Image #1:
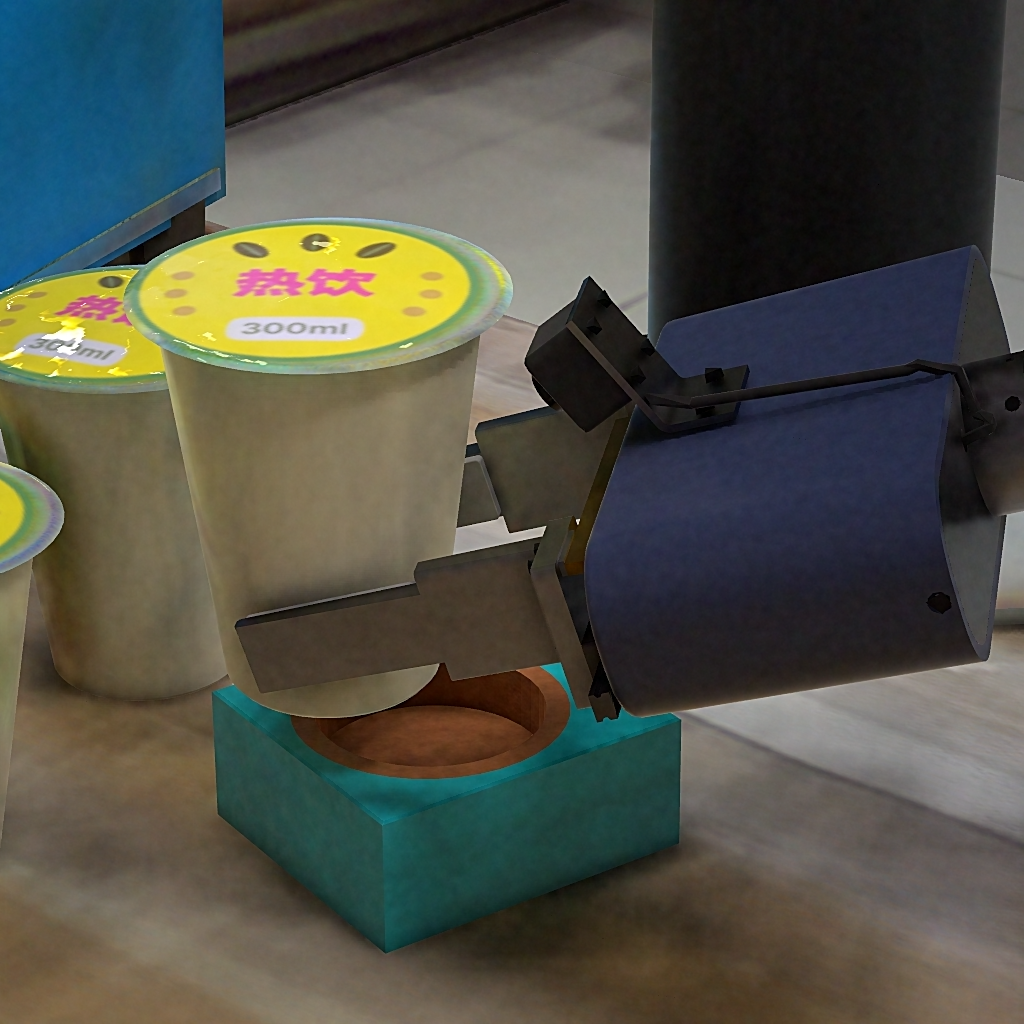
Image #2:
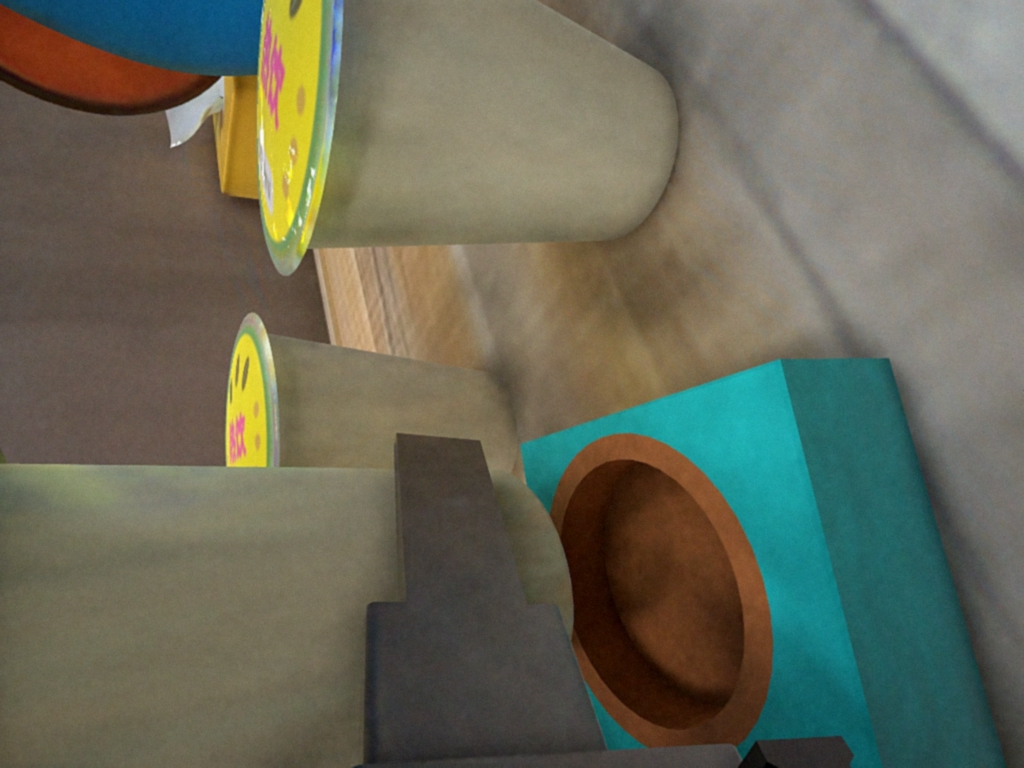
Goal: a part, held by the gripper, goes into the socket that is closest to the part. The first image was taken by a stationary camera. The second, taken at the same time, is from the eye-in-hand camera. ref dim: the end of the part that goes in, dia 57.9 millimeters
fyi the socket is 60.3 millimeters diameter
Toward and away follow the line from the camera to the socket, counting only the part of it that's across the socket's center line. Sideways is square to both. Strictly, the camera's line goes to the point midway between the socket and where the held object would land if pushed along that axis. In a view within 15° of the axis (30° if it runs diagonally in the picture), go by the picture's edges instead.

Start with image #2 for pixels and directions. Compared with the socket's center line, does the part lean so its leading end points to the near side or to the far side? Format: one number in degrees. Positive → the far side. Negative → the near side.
-1

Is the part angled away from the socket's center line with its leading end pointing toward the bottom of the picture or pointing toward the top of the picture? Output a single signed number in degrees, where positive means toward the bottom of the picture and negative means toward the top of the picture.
-1

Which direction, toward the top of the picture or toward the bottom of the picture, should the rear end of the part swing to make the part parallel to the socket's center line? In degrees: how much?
Up, 1°

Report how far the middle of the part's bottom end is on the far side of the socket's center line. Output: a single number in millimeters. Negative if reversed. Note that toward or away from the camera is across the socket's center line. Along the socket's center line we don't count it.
24.3

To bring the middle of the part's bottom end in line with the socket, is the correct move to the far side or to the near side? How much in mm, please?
Near side, 24.3 mm

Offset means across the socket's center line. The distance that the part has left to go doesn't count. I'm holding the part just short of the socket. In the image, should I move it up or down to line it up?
down

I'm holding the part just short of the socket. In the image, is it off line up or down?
up
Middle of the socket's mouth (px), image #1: (430, 708)
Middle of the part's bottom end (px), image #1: (333, 667)
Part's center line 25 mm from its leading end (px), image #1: (330, 581)
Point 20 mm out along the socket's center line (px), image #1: (429, 640)
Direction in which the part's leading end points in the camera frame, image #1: [0.01, 0.89, 0.46]
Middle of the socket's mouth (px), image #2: (635, 588)
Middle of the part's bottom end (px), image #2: (514, 575)
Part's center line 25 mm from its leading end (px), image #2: (423, 597)
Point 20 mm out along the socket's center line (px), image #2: (567, 606)
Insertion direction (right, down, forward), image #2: [0.85, -0.03, 0.52]
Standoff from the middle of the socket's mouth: 17.5 mm
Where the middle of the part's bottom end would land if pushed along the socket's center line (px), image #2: (568, 563)
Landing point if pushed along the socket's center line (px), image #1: (335, 726)

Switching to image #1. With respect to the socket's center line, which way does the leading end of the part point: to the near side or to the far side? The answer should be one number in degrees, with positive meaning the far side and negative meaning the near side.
1
